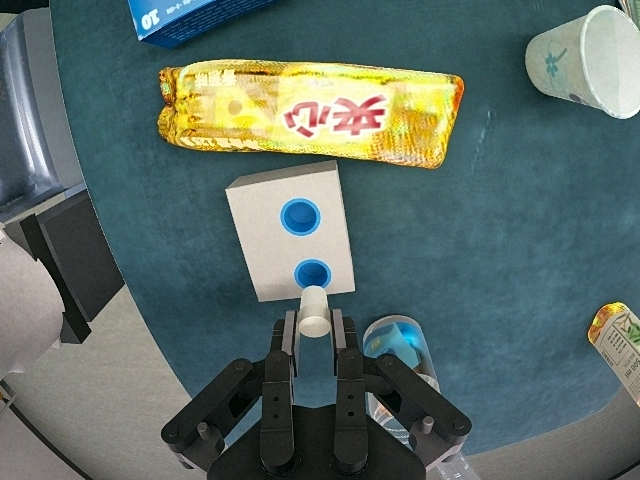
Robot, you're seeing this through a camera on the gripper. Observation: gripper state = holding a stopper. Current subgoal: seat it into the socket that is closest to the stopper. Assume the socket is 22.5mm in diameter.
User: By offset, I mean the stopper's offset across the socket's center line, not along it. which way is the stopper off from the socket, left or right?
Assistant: right
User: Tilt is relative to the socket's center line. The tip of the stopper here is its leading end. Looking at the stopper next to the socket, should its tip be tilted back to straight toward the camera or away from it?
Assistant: Its tip should be tilted back away from the camera.
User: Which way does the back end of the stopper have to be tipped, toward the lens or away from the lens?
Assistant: Toward the lens
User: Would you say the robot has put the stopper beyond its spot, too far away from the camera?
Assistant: No
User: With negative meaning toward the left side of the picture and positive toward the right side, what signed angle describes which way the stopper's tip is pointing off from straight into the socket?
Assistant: -5°
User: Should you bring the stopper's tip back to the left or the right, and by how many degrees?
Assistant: The right, 5°
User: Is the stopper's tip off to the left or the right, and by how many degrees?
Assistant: The left, 5°
